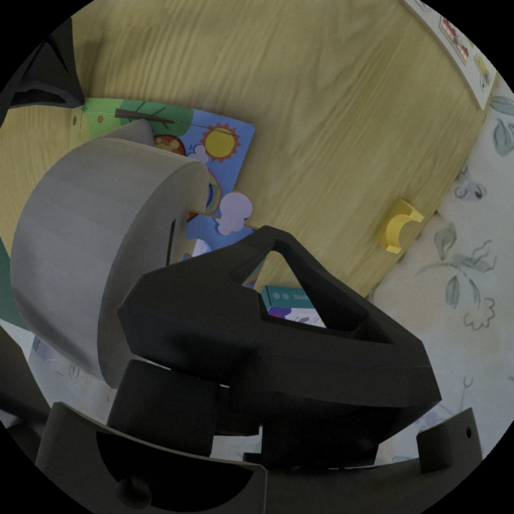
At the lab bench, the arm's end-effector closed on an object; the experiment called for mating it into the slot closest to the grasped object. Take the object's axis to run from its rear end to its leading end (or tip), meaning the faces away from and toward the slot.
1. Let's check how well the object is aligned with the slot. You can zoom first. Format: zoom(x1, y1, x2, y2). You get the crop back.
zoom(20, 50, 340, 370)
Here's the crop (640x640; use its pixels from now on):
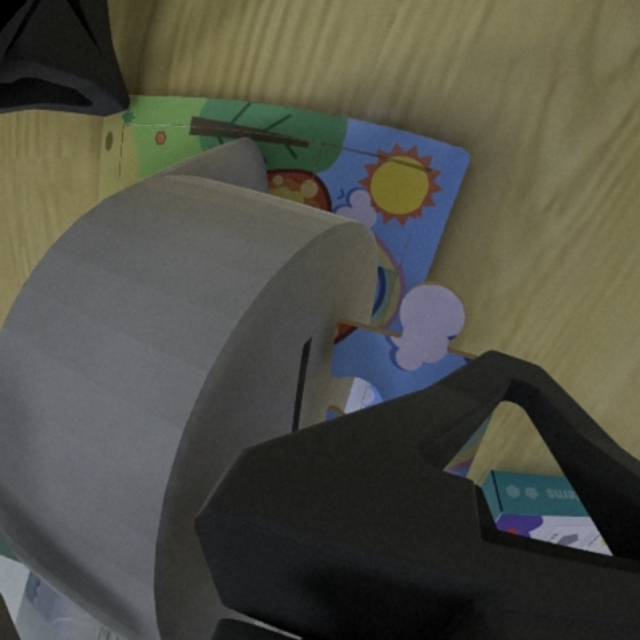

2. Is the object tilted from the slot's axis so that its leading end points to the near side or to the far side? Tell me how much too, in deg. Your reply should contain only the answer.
Far side, 1°

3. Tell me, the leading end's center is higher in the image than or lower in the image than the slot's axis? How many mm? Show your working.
Leading end at (329, 390), slot at (292, 457)
Gap along the axis ≈ 3.4 mm
Pushed straight in, it lands at (317, 386)
Its miss has a component of 76.1 px toward the top of the picture
Scale that way ≈ 3.8 px/mm
Offset = 76.1 / 3.8 = 20.0 mm
Answer: Higher, 20.0 mm

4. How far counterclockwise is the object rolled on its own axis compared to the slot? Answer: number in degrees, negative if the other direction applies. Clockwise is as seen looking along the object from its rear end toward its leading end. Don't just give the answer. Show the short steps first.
Across its leading end, its midline runs from (324, 447) to (338, 319)
Matched to the slot, that would run from (324, 447) to (337, 319)
So it's rolled about 0°
Answer: 0
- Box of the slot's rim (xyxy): [284, 335, 312, 536]
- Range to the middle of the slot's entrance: 11.5 cm
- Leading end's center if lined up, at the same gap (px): (303, 462)
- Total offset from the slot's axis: 20.2 mm
